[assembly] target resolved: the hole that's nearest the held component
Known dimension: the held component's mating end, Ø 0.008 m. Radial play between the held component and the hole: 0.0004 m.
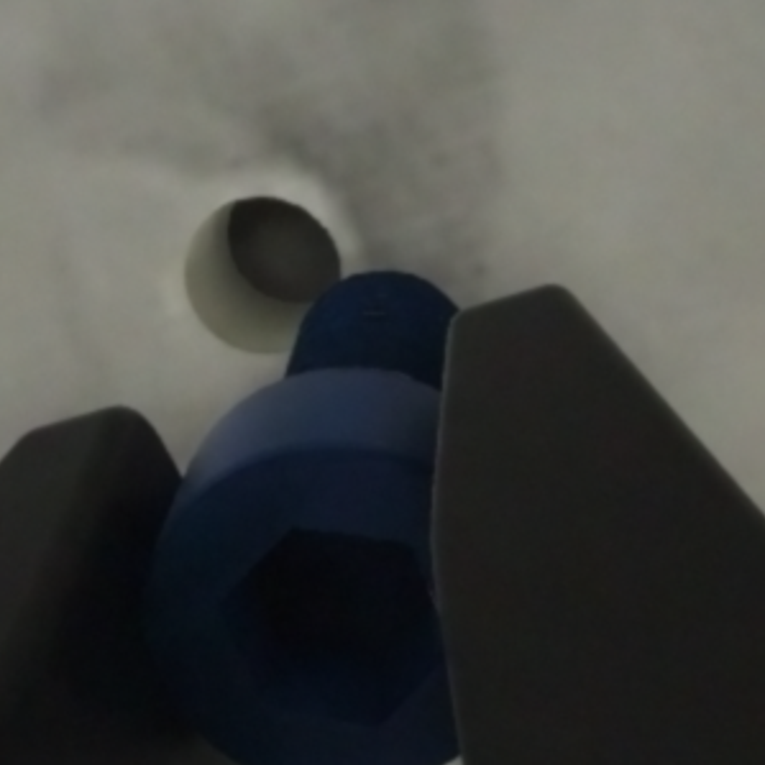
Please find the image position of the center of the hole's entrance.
(262, 275)
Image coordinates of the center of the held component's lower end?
(384, 351)
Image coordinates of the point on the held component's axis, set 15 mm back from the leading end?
(362, 475)
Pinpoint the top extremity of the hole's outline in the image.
(262, 197)
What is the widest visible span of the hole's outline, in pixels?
157 px
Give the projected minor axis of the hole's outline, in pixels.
151 px
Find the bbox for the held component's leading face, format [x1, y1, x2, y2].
[298, 267, 472, 432]
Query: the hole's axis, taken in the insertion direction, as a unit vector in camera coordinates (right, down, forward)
[0.11, -0.23, 0.97]
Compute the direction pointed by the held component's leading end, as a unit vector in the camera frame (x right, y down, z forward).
[0.08, -0.32, 0.94]
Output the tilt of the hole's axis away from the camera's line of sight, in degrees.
14.3 degrees
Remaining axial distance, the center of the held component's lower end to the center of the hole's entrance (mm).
Can't tell exactly when looking along the axis: probably 16 to 28 mm. A look from the side would settle it.
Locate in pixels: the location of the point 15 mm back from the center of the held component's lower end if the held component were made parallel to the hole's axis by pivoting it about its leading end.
(347, 440)
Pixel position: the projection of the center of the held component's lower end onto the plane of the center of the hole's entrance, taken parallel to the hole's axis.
(418, 270)
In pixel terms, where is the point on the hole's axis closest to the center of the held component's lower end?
(195, 356)
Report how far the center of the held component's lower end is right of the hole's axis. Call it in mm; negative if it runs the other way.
8.8
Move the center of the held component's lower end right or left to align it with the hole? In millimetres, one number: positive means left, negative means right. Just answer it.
8.8
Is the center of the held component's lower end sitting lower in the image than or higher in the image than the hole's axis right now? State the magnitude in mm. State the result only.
higher, 0.5 mm
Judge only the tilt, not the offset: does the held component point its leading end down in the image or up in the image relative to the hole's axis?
up
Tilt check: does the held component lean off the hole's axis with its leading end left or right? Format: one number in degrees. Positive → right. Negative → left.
-2.2
